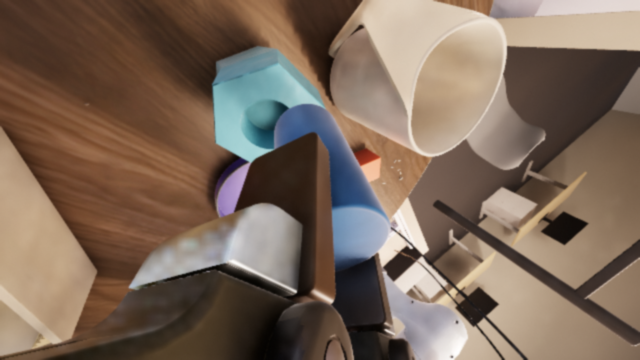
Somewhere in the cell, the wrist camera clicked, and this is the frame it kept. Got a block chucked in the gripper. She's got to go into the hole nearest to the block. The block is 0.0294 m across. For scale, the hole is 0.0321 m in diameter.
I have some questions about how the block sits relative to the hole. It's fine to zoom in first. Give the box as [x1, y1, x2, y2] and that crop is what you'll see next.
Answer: [90, 0, 450, 360]
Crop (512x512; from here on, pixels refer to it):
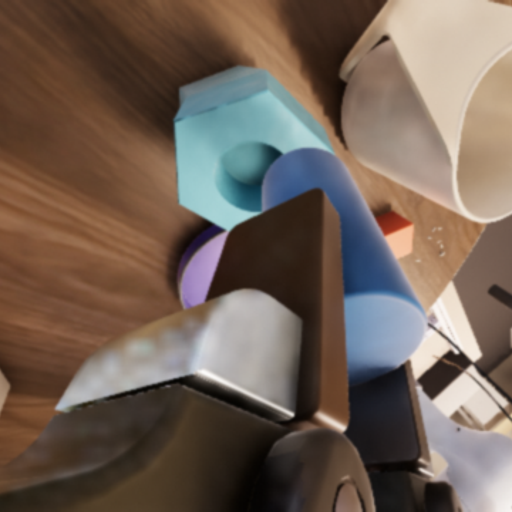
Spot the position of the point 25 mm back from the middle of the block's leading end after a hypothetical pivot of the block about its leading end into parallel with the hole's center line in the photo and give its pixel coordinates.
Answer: [318, 241]
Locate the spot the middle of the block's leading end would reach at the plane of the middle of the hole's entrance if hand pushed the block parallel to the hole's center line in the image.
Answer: [299, 154]
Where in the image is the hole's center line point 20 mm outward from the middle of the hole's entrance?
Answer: [255, 208]
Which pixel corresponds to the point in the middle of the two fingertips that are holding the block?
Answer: [324, 269]
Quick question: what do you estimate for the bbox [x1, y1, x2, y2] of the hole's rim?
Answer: [213, 141, 294, 212]
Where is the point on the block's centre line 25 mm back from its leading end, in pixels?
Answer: [319, 236]
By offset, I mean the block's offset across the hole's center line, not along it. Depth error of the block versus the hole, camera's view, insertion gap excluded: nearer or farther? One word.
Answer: nearer
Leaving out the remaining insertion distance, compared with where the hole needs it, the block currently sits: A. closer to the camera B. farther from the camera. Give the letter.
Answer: A
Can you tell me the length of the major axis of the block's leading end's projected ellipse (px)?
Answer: 90
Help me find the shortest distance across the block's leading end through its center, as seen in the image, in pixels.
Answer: 81
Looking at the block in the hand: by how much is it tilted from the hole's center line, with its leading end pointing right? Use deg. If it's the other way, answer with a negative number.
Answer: -1
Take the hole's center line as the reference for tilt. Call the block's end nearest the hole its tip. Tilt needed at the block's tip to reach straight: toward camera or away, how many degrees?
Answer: Toward, 4°
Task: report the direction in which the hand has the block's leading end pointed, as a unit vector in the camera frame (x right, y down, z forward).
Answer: [-0.18, -0.64, 0.75]
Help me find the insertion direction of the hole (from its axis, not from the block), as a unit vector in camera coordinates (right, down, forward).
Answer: [-0.17, -0.69, 0.70]
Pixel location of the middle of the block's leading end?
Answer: [307, 191]
